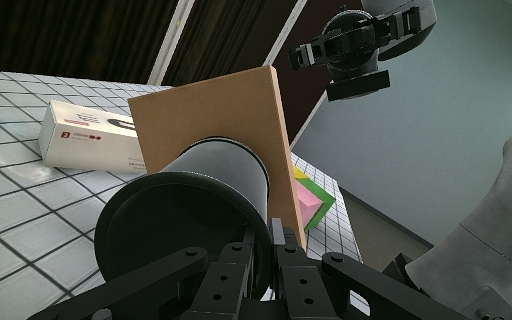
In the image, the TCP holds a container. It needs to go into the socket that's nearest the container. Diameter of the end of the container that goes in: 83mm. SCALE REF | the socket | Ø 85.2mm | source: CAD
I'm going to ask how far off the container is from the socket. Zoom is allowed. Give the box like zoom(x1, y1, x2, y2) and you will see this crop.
zoom(120, 80, 330, 290)
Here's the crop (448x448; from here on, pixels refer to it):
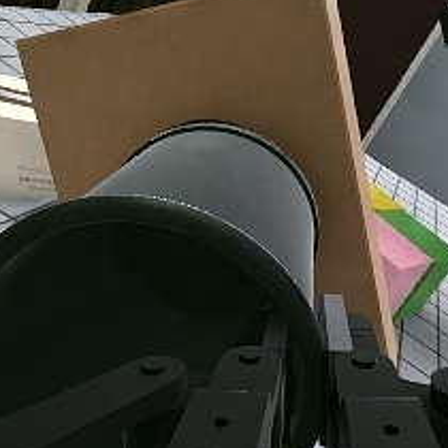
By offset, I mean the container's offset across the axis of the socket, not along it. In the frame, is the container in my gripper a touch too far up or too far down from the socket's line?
up
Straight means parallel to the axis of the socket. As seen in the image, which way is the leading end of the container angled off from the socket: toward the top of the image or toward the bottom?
top
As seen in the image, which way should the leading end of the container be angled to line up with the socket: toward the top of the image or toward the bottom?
bottom
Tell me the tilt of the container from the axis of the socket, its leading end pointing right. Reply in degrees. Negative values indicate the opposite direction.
-9.1
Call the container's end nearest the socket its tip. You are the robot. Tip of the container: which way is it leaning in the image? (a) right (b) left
b
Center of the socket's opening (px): (211,221)
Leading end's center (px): (213,226)
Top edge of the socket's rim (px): (208,119)
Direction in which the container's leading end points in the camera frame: [0.05, -0.28, 0.96]
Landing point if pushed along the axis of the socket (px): (223,217)
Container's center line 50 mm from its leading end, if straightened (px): (158,276)
